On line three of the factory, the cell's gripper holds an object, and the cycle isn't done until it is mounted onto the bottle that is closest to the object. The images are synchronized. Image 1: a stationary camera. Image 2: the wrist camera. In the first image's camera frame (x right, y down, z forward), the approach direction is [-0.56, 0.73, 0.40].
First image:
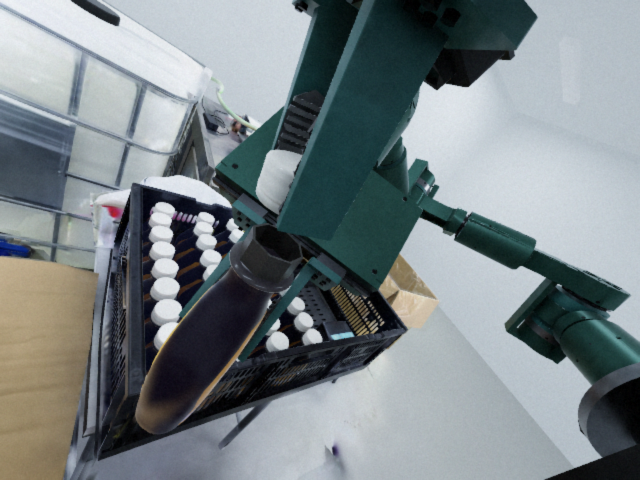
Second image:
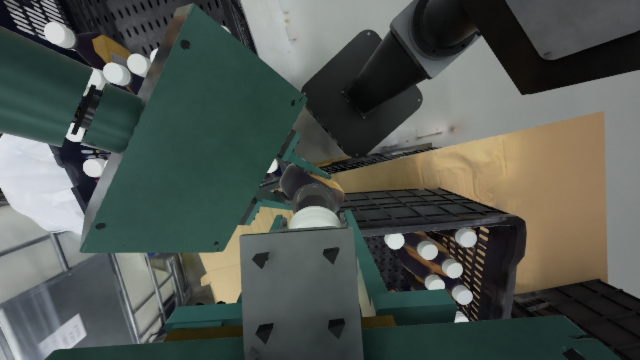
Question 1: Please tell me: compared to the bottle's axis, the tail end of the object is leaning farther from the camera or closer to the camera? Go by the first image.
closer

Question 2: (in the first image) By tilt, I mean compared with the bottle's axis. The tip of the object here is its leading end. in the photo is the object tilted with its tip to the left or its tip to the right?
right

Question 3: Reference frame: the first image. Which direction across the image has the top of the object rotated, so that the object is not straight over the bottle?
Left
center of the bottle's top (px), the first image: x=278, y=242
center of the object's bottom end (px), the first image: x=293, y=202
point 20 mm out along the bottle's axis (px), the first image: x=298, y=213
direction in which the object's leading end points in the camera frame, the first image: [-0.38, 0.78, 0.49]
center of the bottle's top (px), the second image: x=314, y=211
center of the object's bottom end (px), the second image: x=314, y=228
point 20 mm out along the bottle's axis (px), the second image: x=314, y=219
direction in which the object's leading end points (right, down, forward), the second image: [-0.03, -0.36, 0.93]
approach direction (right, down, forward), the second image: [-0.04, -0.16, 0.99]
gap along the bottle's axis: 24 mm
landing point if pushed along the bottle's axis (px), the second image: x=314, y=217
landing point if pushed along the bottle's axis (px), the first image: x=269, y=238
